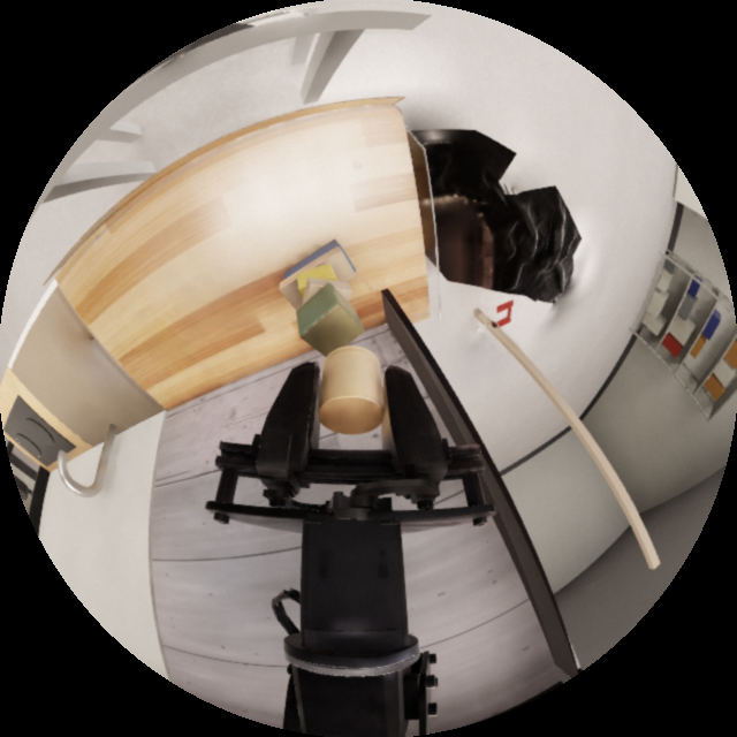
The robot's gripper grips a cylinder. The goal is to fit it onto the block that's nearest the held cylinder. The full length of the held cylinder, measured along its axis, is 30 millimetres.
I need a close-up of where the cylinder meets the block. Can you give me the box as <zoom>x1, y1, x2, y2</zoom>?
<zoom>250, 260, 470, 480</zoom>
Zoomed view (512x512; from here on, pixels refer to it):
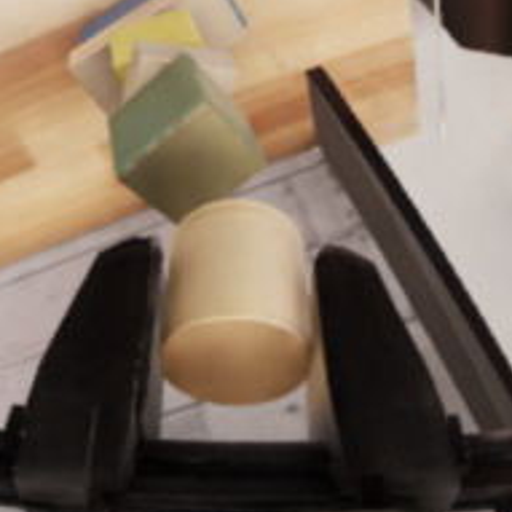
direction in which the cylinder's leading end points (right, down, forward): [-0.03, -0.70, 0.71]
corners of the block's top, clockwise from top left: (113, 179), (206, 99), (271, 164), (184, 233)
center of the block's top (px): (194, 171)
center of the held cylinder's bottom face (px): (237, 248)
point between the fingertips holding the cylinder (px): (237, 279)
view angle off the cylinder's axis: 44 deg
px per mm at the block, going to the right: 4.0
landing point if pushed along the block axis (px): (207, 167)
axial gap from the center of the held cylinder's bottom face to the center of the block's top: 30.8 mm
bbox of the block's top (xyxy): [113, 99, 271, 233]

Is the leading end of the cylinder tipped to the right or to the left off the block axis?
right

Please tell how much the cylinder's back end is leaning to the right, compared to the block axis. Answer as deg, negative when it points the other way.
-15
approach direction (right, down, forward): [-0.30, -0.67, 0.69]
